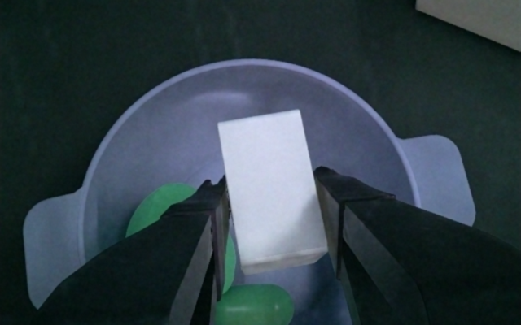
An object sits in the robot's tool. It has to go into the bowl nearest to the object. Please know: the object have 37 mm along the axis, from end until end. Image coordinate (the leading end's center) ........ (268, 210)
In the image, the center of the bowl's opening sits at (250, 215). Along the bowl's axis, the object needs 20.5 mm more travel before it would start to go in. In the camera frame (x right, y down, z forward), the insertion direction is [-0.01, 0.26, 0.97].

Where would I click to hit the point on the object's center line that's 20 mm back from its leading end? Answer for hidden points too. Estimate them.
(269, 197)
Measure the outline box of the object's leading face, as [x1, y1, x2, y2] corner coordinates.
[225, 148, 314, 275]
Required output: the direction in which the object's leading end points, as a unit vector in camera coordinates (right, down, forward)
[0.00, 0.26, 0.97]
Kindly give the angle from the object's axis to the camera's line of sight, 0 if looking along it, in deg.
10
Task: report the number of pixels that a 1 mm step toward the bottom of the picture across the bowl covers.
2.9
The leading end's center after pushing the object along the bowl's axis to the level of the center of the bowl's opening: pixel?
(267, 220)
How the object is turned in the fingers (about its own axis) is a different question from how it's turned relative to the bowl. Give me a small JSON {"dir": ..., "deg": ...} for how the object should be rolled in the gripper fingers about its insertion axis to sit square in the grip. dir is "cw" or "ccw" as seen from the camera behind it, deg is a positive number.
{"dir": "cw", "deg": 7}
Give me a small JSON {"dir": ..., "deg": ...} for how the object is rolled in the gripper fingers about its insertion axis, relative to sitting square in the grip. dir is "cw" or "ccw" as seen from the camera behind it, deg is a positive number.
{"dir": "ccw", "deg": 7}
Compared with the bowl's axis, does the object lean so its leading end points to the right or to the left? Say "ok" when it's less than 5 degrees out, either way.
ok
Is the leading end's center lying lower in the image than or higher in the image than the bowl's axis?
lower
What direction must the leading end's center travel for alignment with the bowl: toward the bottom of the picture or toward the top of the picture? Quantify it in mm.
2 mm up
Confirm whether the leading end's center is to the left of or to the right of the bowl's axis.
right
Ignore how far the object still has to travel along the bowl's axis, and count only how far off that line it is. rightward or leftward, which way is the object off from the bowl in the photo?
rightward
